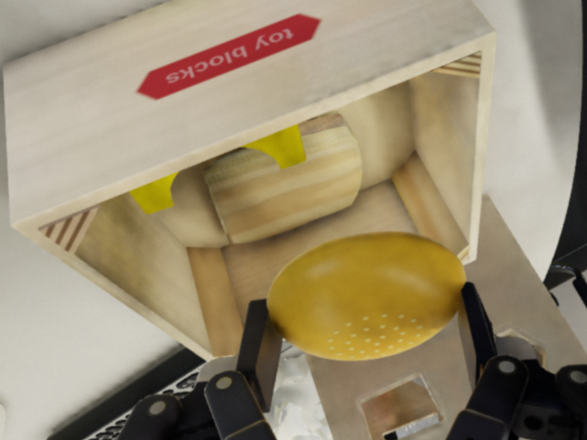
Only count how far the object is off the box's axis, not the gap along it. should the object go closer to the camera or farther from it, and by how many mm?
closer to the camera, 12 mm
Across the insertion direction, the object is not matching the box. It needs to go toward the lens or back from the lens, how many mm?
Toward the lens, 12 mm.
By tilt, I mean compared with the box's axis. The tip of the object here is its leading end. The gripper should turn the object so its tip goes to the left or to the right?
So the tip goes to the left.
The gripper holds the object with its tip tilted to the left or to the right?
The tip is tilted to the right.
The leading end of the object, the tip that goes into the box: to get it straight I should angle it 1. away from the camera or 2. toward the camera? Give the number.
2
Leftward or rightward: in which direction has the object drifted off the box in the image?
Rightward
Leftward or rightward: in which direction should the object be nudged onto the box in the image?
Leftward
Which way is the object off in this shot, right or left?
It's off to the right.
